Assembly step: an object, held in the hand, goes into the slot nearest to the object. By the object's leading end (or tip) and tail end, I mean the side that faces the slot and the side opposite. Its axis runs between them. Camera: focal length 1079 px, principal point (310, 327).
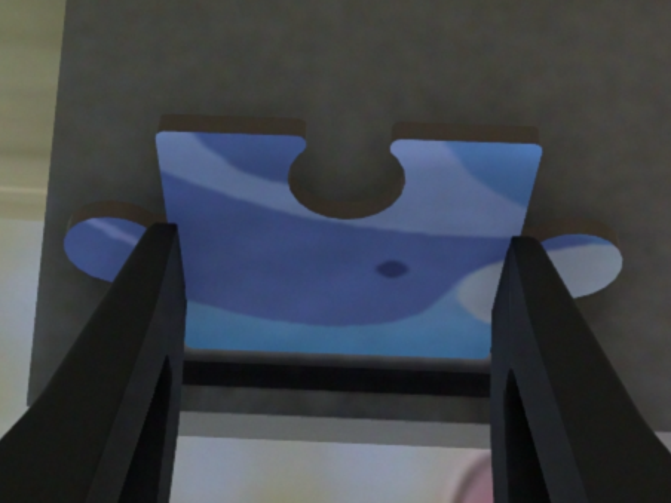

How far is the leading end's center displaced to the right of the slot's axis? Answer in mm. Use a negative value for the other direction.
-3.5
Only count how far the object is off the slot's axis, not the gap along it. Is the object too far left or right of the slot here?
left
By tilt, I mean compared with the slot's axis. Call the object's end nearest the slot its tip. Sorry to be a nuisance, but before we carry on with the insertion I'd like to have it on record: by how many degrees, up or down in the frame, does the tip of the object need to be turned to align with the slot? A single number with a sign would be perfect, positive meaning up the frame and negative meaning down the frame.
+23°
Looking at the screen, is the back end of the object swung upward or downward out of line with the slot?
upward
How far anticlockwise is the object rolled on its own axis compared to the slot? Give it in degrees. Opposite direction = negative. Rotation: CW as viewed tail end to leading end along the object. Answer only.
0
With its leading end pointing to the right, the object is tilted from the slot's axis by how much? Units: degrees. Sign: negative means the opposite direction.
-1
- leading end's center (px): (336, 345)
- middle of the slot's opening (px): (360, 369)
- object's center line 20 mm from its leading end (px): (342, 249)
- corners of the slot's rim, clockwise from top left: (120, 336), (603, 357), (604, 402), (116, 382)
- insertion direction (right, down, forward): [0.00, 0.21, 0.98]
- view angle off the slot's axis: 10 degrees
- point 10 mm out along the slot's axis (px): (363, 356)
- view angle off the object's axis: 34 degrees
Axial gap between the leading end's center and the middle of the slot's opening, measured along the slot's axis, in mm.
Hard to tell when looking along the axis: roughly 3 to 19 mm. A look from the side would help.
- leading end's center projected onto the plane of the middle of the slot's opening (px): (335, 356)
